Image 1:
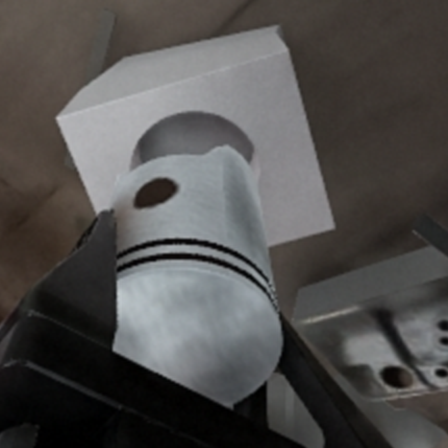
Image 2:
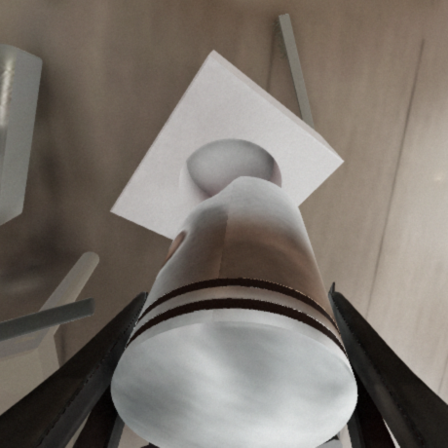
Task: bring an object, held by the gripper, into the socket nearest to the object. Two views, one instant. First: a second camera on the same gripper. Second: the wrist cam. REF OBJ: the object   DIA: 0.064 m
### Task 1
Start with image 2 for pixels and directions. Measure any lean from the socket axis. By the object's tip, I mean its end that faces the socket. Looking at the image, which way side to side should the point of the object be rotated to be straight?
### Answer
Left
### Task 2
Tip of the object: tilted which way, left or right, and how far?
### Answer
5° to the right
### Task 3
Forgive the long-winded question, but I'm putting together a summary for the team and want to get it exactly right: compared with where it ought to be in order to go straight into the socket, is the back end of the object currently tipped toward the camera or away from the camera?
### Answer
Toward
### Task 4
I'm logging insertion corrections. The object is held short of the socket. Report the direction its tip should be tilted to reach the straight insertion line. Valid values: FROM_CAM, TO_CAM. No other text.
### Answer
TO_CAM
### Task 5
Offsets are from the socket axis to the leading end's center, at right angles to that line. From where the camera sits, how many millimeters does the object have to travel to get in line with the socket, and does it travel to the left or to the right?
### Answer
6 mm, to the left
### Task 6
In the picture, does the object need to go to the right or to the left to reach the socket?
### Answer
It needs to go to the left.
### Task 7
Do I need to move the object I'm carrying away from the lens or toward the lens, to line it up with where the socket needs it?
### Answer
I need to move it toward the lens.
